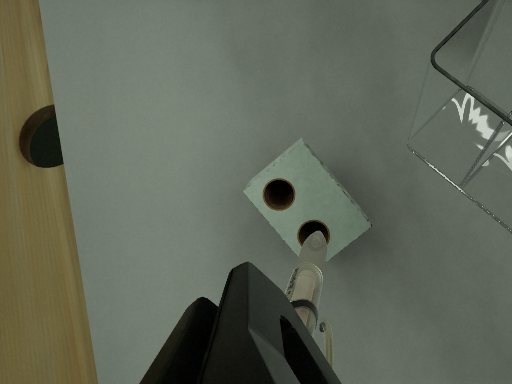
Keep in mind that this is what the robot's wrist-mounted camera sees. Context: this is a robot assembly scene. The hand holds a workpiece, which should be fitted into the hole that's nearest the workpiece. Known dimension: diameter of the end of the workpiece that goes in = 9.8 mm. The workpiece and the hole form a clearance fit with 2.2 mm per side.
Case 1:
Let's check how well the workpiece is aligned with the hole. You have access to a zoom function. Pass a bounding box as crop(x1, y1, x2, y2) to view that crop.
crop(270, 170, 370, 270)
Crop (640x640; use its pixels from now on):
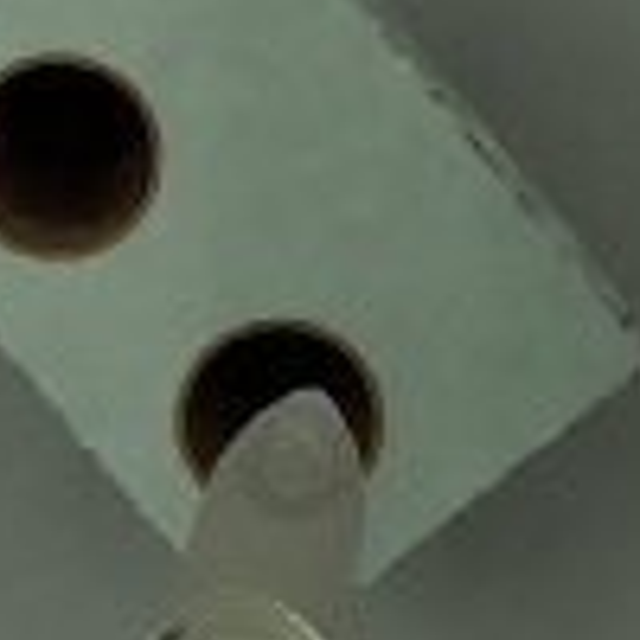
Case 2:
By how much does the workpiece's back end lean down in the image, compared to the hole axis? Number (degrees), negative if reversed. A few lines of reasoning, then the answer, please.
Leading end at [309, 413]
30 mm back along its center line: [276, 542]
If it were straight, that would be at [327, 522]
The difference has a component of 21.3 px down in the image
At about 16.64 px/mm, that's 21.3 / 16.64 = 1.3 mm
Its back end leans asin(1.3 / 30) = 2° that way, so its leading end points up in the image
Final answer: 2
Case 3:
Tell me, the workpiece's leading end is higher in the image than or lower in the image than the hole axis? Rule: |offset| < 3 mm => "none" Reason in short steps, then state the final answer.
Leading end at [309, 413], hole at [279, 421]
Gap along the axis ≈ 29.0 mm
Pushed straight in, it lands at [296, 330]
Its miss has a component of 91.3 px up in the image
Scale that way ≈ 13.13 px/mm
Offset = 91.3 / 13.13 = 7.0 mm
Final answer: Higher
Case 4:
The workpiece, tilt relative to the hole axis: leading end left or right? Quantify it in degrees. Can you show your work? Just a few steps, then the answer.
Leading end at [309, 413]
30 mm back along its center line: [276, 542]
If it were straight, that would be at [327, 522]
The difference has a component of 49.7 px left
At about 17.16 px/mm, that's 49.7 / 17.16 = 2.9 mm
Its back end leans asin(2.9 / 30) = 6° that way, so its leading end points right
Final answer: 6 degrees right
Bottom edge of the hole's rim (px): [278, 513]
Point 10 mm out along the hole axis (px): [282, 451]
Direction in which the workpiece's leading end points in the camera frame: [0.17, -0.18, 0.97]
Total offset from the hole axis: 7.1 mm
